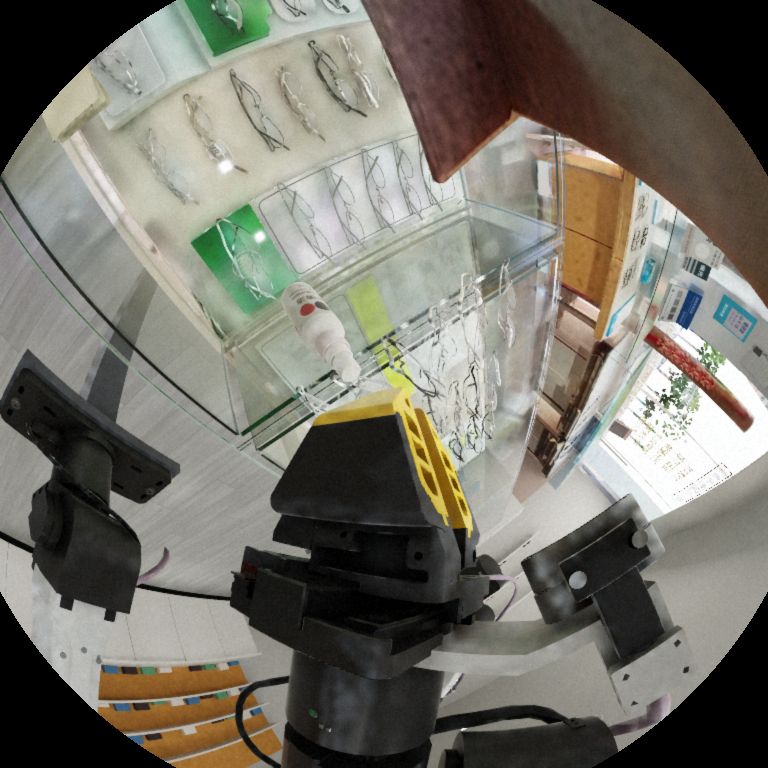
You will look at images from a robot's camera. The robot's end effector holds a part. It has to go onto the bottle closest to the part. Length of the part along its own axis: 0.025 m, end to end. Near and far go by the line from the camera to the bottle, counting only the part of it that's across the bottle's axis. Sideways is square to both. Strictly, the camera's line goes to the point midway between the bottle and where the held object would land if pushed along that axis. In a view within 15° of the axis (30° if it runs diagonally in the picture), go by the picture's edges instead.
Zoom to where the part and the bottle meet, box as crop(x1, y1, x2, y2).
crop(310, 330, 410, 430)
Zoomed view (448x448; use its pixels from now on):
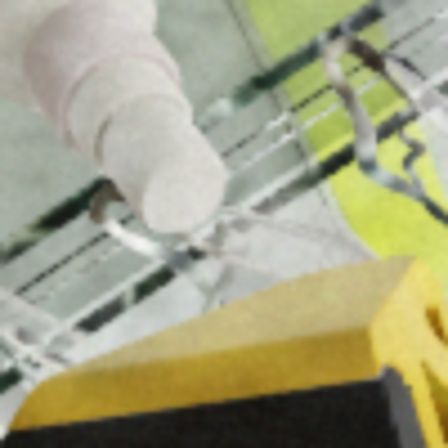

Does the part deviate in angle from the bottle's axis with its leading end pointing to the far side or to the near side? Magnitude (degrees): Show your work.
If it were straight, the part would be seen about 50° from end-on
It's seen about 43° from end-on
Its back end leans 50 - 43 = 7° to the near side, so its leading end points to the far side
Answer: far side, 7°

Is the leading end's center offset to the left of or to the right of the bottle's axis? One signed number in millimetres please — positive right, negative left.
4.7

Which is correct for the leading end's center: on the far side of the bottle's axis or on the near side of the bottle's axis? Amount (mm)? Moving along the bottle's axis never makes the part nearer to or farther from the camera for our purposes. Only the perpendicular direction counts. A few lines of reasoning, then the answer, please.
Leading end at [281, 261], bottle at [184, 195]
Gap along the axis ≈ 18.1 mm
Pushed straight on, it lands at [214, 173]
Its miss has a component of 0.4 px to the near side
Scale that way ≈ 5.65 px/mm
Offset = 0.4 / 5.65 = 0.1 mm
Answer: near side, 0.1 mm
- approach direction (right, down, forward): [-0.49, -0.60, 0.64]
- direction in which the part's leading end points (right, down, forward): [-0.50, -0.48, 0.72]
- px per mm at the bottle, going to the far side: 5.7
